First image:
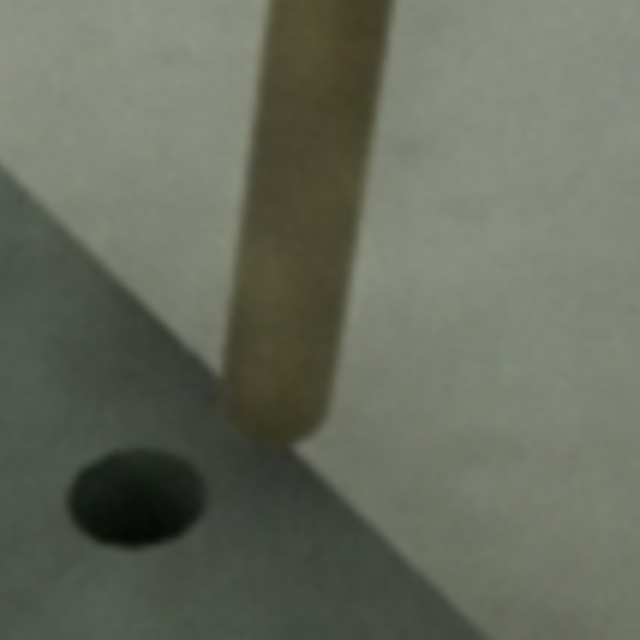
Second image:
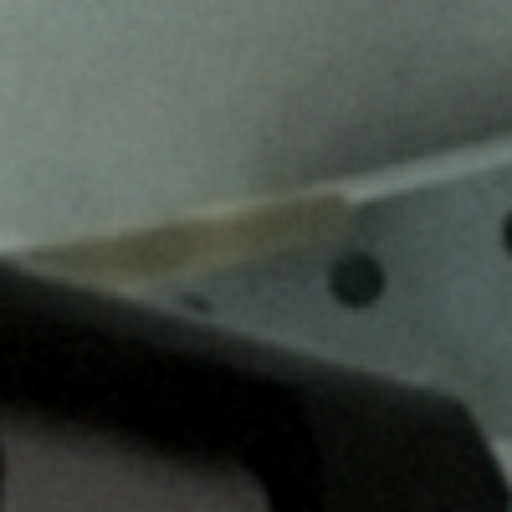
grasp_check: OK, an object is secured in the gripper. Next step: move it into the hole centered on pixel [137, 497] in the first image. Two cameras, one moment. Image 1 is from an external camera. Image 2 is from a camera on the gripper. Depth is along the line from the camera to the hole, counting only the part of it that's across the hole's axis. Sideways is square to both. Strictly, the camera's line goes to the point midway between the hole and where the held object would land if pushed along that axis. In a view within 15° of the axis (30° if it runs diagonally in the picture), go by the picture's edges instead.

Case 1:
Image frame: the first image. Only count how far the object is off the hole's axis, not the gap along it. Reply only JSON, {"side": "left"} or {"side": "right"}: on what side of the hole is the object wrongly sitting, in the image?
{"side": "right"}

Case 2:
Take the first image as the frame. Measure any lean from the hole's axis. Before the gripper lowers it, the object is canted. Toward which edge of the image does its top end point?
Right

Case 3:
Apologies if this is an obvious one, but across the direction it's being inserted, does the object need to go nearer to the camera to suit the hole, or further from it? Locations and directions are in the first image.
nearer
